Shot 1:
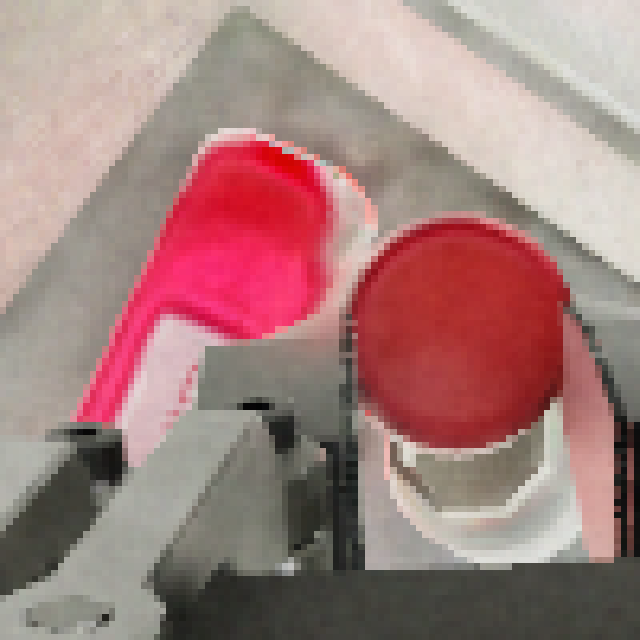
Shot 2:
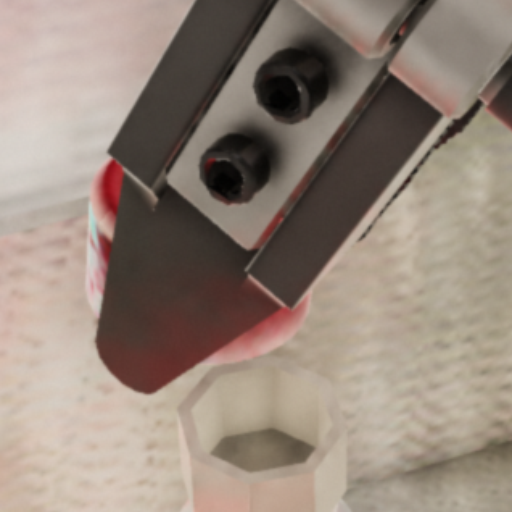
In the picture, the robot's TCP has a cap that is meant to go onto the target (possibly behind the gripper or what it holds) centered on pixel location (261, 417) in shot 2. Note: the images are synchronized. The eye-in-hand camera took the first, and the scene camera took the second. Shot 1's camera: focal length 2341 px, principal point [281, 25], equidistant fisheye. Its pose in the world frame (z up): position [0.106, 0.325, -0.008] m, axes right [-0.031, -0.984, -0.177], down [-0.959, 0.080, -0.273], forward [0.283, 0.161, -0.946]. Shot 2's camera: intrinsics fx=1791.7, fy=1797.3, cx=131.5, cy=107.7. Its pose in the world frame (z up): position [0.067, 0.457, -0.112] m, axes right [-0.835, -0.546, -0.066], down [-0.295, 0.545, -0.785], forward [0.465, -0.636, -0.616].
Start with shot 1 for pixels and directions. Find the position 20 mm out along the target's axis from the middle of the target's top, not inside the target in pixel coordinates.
[446, 410]
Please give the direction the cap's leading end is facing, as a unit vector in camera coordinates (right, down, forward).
[0.04, 0.22, 0.97]
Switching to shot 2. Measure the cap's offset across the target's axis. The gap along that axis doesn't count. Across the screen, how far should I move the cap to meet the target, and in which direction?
6.0 mm to the right
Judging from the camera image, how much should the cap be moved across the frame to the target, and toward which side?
6.0 mm toward the right
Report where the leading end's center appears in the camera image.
[197, 292]
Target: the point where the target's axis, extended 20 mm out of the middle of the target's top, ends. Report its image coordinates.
[257, 277]
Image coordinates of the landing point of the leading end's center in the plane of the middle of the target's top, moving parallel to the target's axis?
[203, 388]
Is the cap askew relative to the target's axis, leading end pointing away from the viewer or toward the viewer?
toward
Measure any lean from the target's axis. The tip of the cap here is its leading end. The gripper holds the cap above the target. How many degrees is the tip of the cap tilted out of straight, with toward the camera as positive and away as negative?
+5°
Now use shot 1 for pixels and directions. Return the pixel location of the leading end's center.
[454, 343]
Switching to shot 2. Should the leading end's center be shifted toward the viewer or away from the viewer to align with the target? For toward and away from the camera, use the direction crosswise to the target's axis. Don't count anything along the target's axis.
toward
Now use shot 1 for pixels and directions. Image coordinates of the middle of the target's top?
[467, 431]
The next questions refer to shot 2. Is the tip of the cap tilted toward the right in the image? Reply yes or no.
no
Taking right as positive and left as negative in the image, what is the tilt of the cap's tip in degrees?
-7°
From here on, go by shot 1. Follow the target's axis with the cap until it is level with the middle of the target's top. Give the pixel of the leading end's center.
[468, 362]
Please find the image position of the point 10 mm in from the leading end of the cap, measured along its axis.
[457, 334]
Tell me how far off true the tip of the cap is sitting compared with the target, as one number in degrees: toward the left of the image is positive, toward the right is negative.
8°
